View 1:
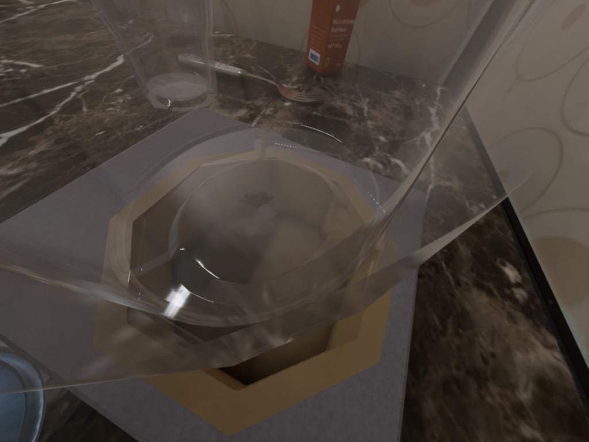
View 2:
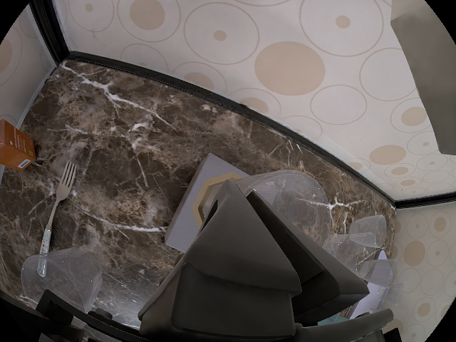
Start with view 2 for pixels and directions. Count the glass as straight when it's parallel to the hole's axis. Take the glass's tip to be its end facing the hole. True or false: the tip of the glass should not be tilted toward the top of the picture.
True
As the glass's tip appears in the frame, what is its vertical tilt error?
Tip tilted up
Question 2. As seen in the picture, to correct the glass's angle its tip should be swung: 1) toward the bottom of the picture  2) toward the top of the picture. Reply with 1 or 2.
1
